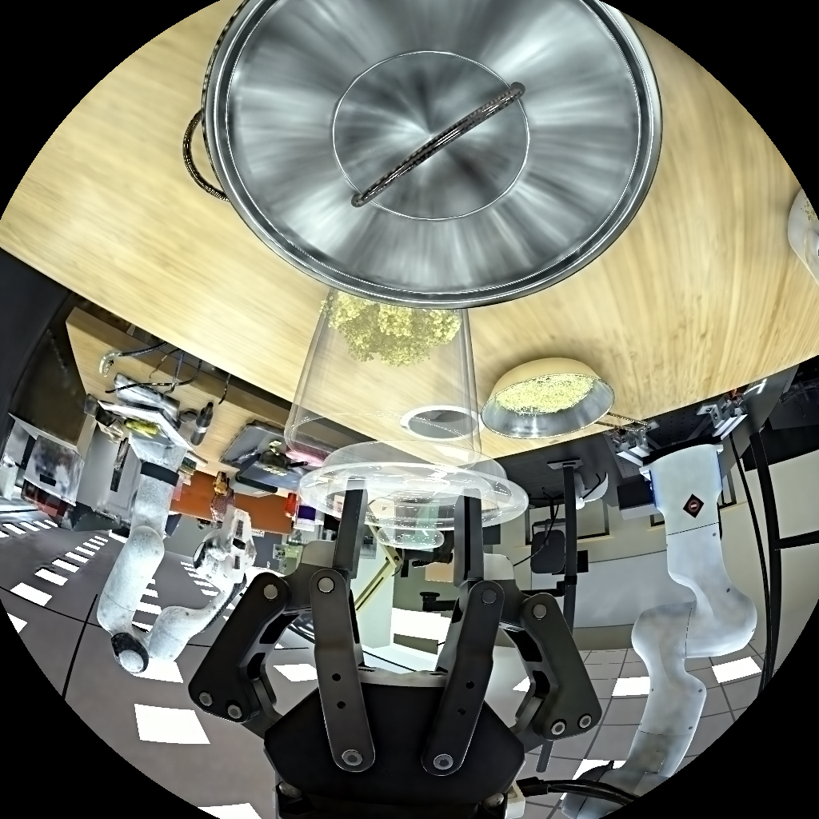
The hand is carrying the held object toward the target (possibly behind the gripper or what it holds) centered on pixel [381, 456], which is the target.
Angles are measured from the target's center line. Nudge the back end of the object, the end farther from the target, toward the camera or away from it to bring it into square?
Away from it
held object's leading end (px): (414, 476)
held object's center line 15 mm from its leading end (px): (411, 511)
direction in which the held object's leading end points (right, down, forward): [0.07, -0.86, 0.51]
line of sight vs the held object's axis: 71.5 deg
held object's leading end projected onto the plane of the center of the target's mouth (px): (415, 456)
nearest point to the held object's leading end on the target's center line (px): (379, 476)
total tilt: 3.5 deg
